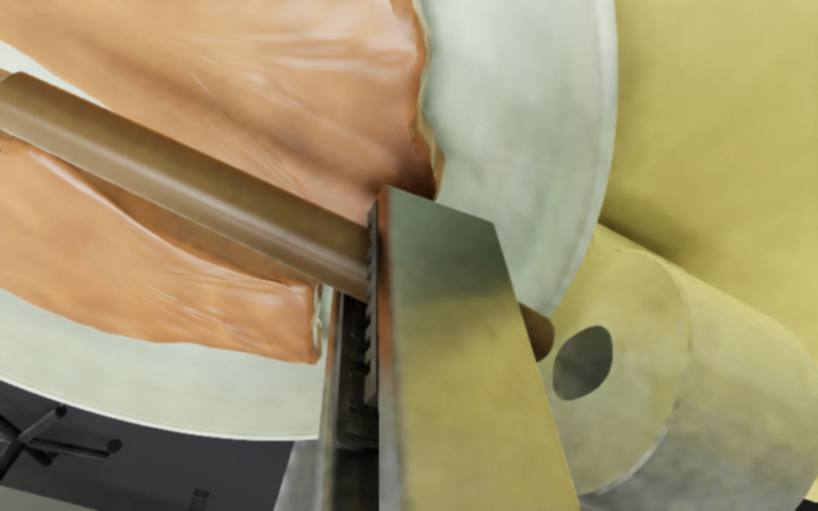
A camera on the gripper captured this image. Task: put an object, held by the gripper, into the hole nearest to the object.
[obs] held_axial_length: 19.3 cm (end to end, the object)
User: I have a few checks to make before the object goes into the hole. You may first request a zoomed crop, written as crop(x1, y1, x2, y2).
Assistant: crop(310, 101, 720, 511)
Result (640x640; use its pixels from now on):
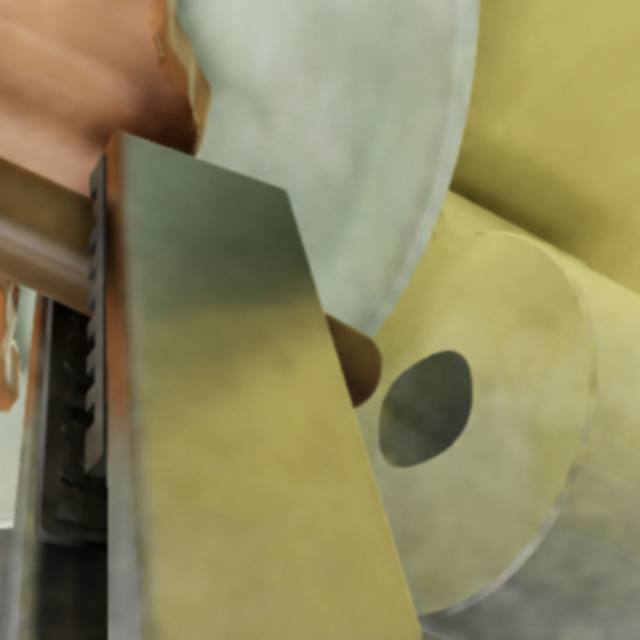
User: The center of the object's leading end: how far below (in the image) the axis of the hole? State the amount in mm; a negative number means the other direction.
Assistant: 0
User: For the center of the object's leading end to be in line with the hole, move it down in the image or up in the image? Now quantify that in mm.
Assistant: 0 mm
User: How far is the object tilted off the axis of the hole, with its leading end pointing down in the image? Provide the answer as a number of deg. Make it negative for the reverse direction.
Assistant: 0
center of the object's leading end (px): (362, 383)
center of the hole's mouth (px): (422, 408)
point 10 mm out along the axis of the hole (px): (361, 381)
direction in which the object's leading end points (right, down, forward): [0.88, 0.41, 0.22]
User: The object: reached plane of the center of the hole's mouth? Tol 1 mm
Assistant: no
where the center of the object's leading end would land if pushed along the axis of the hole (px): (429, 413)
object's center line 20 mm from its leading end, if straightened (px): (229, 324)
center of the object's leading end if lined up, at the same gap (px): (356, 379)
